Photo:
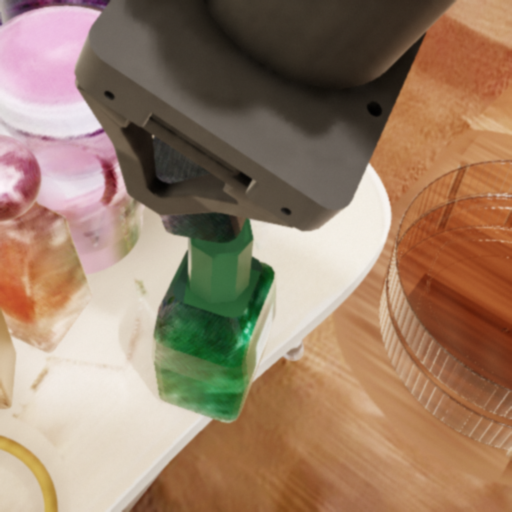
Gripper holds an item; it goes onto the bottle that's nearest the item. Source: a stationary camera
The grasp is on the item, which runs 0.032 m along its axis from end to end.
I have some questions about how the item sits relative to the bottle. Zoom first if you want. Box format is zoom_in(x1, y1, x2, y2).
zoom_in(140, 140, 280, 280)
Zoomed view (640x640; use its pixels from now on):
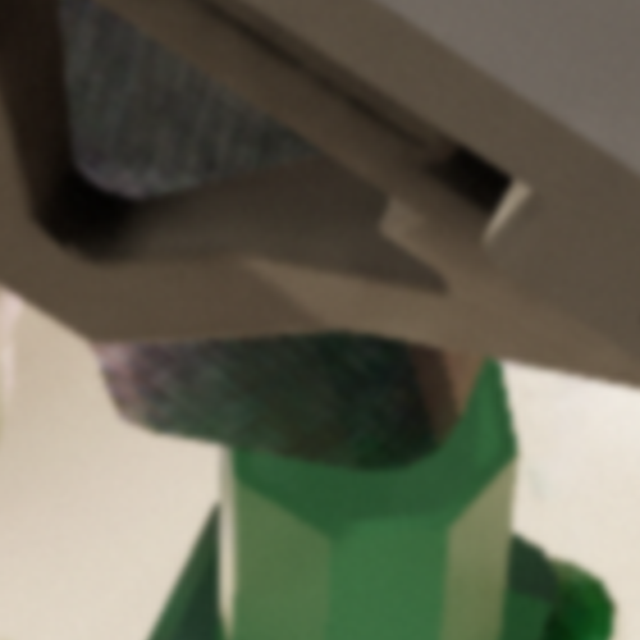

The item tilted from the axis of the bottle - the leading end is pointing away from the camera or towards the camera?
Away

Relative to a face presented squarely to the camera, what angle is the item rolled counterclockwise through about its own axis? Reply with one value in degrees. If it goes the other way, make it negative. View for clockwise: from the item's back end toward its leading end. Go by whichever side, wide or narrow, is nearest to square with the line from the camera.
-34

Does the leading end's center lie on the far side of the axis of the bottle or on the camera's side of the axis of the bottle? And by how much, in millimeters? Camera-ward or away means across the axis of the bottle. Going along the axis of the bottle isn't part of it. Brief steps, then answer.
Leading end at [322, 292], bottle at [369, 417]
Gap along the axis ≈ 9.4 mm
Pushed straight on, it lands at [319, 368]
Its miss has a component of 46.9 px away from the camera
Scale that way ≈ 10.09 px/mm
Offset = 46.9 / 10.09 = 4.6 mm
=> Far side, 4.6 mm

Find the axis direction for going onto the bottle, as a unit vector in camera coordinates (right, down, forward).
[-0.07, 0.59, 0.81]

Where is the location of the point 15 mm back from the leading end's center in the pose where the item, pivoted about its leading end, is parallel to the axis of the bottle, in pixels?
[327, 162]
